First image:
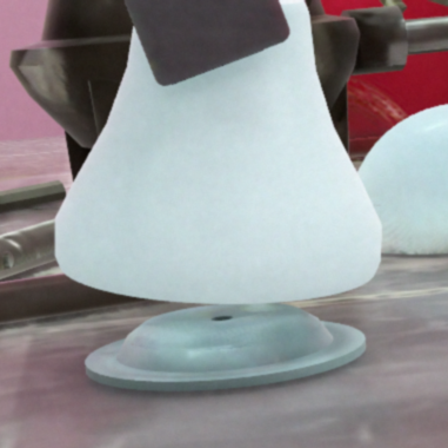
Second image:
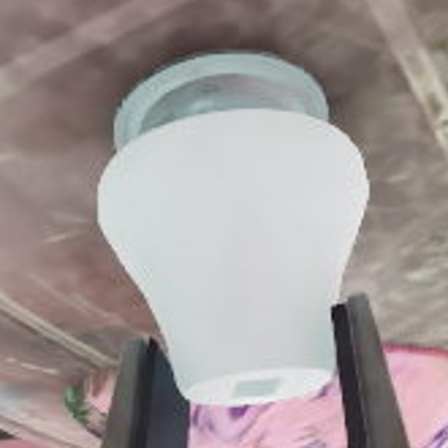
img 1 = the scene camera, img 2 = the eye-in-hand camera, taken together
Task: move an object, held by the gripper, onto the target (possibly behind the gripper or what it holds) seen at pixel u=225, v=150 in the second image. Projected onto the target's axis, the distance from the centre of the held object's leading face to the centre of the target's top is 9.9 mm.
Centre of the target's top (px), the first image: (222, 318)
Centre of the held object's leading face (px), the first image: (217, 264)
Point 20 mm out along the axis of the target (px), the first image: (212, 208)
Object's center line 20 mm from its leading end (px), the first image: (219, 153)
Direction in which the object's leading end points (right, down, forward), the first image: [-0.02, 0.98, 0.21]
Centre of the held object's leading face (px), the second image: (231, 183)
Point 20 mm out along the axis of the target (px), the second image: (237, 220)
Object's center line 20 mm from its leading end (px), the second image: (241, 265)
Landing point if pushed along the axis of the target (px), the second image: (225, 150)
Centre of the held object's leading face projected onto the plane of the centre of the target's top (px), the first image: (222, 318)
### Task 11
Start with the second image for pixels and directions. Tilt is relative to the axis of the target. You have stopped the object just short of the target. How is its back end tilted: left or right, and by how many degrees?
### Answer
Left, 2°
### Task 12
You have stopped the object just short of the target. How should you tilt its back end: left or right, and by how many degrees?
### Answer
Right, 2°
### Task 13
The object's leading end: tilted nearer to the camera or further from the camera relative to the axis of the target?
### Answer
Nearer
